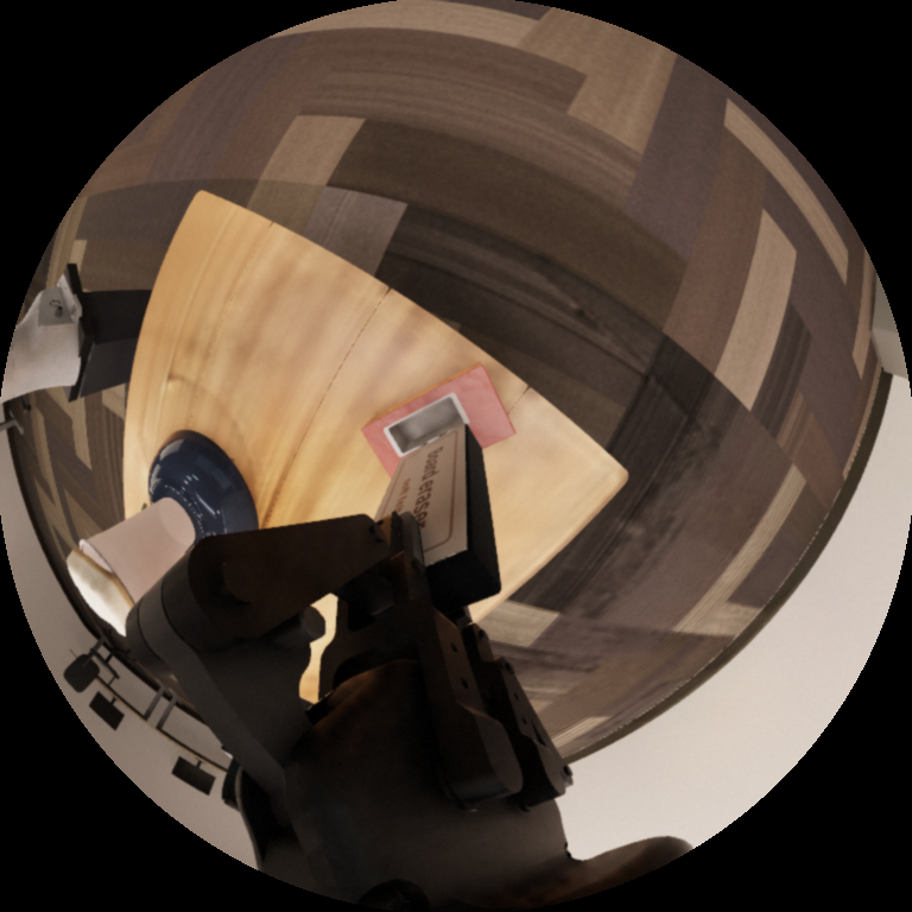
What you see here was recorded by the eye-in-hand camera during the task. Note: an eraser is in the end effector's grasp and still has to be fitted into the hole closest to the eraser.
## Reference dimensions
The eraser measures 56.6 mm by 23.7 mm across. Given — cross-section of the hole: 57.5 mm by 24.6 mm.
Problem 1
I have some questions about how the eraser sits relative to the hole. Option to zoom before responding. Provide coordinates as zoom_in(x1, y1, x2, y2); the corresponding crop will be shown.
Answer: zoom_in(340, 310, 600, 570)
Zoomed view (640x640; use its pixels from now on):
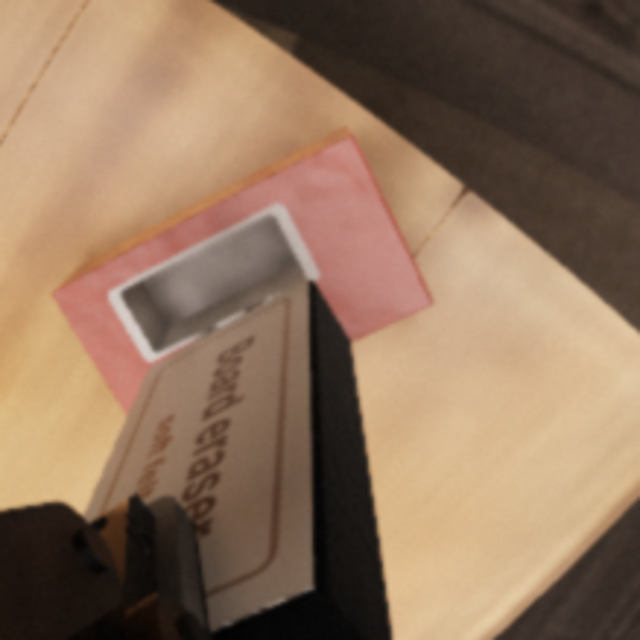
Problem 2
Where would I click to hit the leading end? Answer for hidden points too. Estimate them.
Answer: [247, 355]
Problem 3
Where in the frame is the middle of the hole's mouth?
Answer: [211, 285]
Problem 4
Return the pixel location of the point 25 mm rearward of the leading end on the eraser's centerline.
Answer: [241, 391]
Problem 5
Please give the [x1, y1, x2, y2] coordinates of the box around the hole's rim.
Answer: [118, 211, 308, 354]
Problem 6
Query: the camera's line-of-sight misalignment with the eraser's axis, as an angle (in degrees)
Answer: 23
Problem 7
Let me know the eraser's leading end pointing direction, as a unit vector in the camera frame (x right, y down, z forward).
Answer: [0.02, -0.38, 0.92]
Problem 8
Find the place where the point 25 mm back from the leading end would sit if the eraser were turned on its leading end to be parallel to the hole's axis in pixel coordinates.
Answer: [241, 389]
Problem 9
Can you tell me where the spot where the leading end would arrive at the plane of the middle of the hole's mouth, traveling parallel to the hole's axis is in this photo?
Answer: [254, 321]
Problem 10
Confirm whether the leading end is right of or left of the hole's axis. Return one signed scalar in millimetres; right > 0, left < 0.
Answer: 17
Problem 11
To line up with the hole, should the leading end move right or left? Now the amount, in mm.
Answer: 17 mm left
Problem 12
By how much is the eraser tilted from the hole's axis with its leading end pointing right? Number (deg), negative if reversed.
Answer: -1
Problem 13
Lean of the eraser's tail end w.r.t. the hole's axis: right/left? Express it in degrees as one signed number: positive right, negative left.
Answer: 1
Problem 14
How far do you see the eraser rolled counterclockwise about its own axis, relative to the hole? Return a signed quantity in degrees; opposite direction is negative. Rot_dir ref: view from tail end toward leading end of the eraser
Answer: 4
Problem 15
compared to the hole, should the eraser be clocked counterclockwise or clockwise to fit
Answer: clockwise
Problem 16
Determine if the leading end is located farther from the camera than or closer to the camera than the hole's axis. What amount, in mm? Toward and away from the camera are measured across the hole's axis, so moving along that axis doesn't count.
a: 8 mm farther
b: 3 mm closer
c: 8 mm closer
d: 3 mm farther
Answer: a
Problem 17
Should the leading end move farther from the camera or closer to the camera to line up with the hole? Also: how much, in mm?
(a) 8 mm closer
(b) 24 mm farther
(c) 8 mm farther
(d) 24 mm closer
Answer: a
